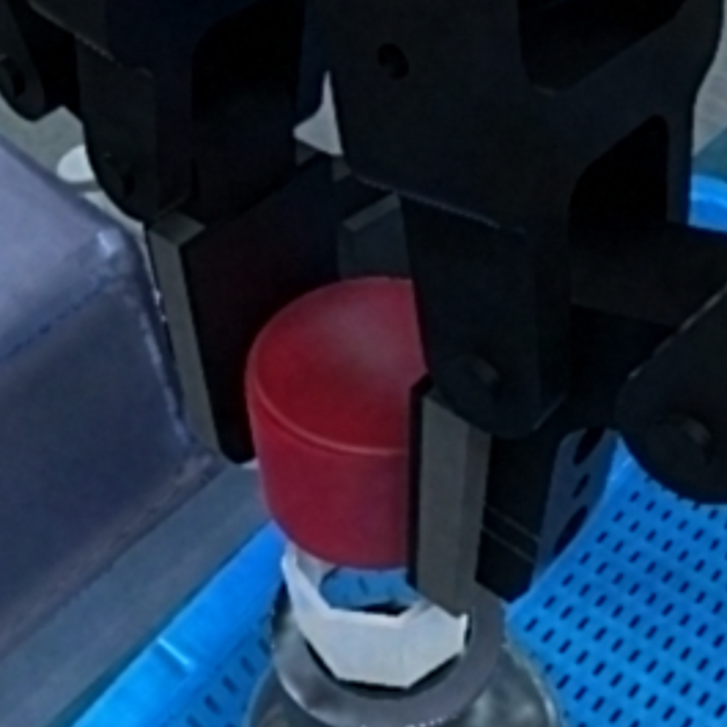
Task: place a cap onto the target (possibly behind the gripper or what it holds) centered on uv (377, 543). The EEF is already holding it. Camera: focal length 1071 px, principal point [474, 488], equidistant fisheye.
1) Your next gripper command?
Swing the cap's top 2.6 degrees left and 3.3 degrees to the near side, pivoting on its leading end. Move the cap 1.1 mm left and 8.0 mm to the near side. Then push it straight on.
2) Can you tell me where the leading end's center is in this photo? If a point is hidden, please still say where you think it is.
[378, 474]
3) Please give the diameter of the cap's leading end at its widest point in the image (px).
233 px
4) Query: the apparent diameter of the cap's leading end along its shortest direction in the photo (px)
181 px
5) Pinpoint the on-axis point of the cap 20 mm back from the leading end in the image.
[374, 361]
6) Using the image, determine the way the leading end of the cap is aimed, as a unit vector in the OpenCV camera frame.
[-0.05, 0.62, 0.78]
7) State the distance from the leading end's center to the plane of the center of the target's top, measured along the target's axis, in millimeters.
3.5 mm
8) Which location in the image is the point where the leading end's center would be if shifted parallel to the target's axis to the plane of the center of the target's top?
[380, 490]
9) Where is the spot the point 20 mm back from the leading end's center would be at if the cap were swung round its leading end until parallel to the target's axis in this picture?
[367, 370]
